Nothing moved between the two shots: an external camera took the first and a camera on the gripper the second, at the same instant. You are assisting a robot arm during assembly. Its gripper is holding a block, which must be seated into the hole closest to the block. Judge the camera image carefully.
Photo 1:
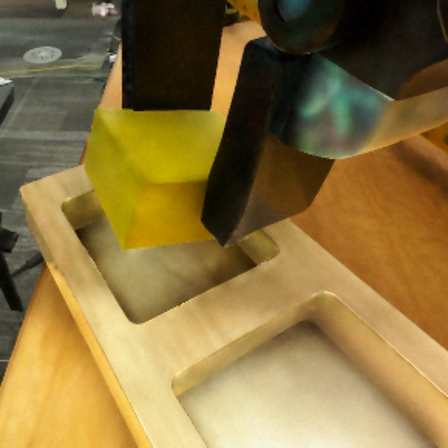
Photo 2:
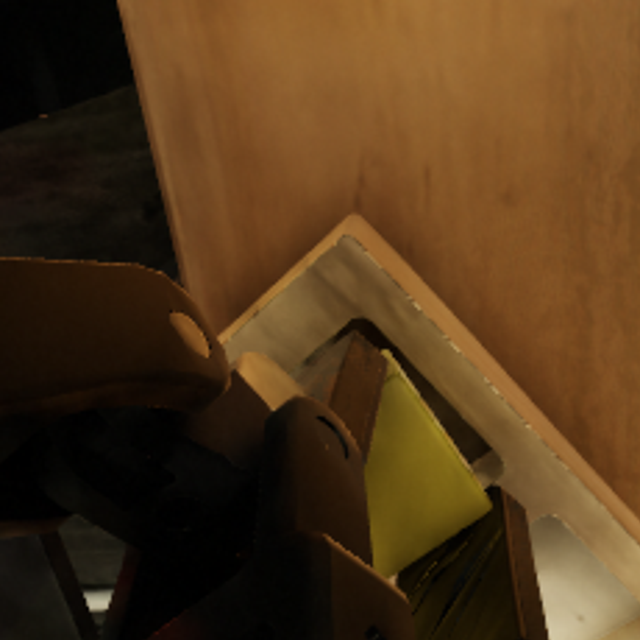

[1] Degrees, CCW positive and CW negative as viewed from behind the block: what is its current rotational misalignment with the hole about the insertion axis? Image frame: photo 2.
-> -8°
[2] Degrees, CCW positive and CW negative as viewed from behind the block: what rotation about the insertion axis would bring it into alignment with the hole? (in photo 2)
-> 8°
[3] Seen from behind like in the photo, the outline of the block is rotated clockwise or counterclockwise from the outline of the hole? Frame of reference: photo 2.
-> clockwise
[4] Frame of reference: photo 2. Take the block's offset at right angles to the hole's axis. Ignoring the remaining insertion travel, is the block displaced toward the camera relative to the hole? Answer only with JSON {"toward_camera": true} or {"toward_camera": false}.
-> {"toward_camera": true}
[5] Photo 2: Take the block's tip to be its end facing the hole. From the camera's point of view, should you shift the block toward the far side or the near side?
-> The far side
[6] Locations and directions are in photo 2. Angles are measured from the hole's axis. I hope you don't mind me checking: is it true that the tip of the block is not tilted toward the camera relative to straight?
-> Yes
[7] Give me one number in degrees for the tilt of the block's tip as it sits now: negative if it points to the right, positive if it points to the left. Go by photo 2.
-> +9°
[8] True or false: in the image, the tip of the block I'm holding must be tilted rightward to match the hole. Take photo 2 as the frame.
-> True
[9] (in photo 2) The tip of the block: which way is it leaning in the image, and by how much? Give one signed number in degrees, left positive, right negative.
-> 9°
